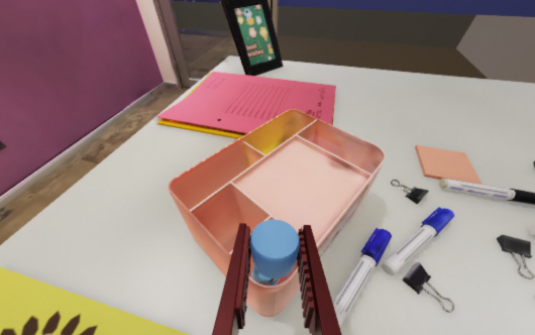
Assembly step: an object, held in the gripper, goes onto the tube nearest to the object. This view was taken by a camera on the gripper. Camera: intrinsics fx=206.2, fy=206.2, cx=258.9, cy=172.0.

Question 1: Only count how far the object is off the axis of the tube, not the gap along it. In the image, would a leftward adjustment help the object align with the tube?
Yes
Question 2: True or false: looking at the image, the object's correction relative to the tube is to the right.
False
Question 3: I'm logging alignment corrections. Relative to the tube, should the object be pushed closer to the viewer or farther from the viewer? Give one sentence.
It should be pushed farther from the viewer.
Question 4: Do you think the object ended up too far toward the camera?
Yes
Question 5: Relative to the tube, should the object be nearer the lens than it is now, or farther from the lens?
Farther
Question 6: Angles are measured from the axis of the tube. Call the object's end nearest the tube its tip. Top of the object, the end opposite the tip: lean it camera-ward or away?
Camera-ward
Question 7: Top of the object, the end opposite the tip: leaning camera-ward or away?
Away
